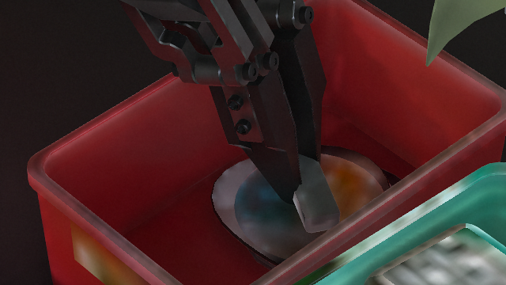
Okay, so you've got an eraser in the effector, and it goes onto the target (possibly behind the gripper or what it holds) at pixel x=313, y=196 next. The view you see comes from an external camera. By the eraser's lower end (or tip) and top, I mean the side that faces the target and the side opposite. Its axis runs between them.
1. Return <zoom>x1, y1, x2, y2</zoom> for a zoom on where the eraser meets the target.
<zoom>200, 75, 410, 285</zoom>
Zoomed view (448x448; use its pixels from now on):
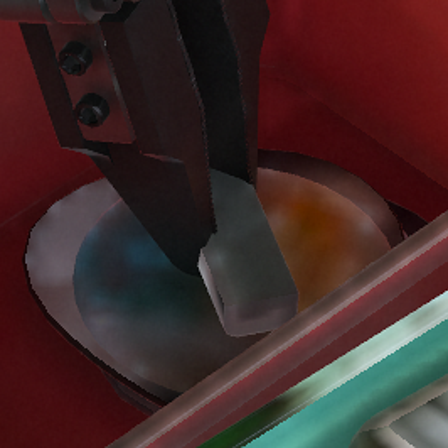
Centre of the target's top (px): (242, 259)
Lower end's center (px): (231, 261)
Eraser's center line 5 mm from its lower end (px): (232, 240)
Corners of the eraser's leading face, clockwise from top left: (166, 194), (235, 182), (298, 330), (227, 344)
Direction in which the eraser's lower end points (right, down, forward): [-0.03, 0.72, 0.69]
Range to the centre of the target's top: 70.1 cm
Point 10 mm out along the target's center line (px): (244, 216)
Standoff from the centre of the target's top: 5.1 mm
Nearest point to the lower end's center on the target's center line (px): (243, 238)
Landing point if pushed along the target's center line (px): (230, 283)

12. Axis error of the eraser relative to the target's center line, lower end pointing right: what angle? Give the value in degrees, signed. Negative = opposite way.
-1

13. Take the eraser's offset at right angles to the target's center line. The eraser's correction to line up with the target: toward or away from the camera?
Away

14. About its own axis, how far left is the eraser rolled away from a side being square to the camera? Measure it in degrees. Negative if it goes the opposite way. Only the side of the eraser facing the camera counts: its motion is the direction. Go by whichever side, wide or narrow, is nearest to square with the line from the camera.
-19
